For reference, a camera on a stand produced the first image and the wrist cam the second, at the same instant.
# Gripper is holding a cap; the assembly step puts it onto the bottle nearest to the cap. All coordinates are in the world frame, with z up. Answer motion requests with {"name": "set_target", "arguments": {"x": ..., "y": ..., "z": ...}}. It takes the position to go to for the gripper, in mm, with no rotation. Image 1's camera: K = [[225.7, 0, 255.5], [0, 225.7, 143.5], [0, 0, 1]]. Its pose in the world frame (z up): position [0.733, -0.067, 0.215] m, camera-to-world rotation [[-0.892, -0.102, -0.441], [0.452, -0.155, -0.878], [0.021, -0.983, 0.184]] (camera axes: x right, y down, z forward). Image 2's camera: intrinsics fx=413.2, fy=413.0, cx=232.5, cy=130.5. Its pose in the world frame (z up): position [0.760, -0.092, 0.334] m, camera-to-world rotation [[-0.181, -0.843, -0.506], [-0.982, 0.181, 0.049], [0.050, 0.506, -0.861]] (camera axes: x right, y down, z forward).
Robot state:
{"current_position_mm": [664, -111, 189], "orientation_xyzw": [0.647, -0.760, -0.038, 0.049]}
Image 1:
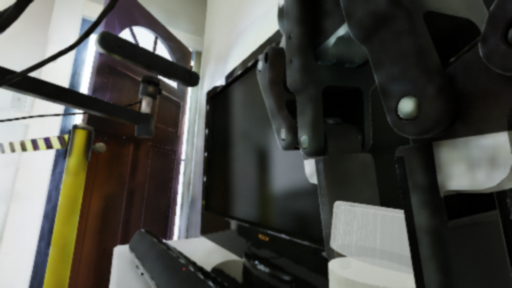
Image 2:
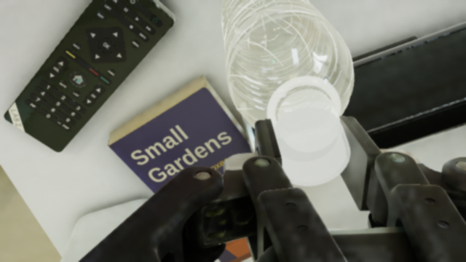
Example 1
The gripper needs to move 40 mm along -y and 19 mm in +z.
{"name": "set_target", "arguments": {"x": 664, "y": -151, "z": 208}}
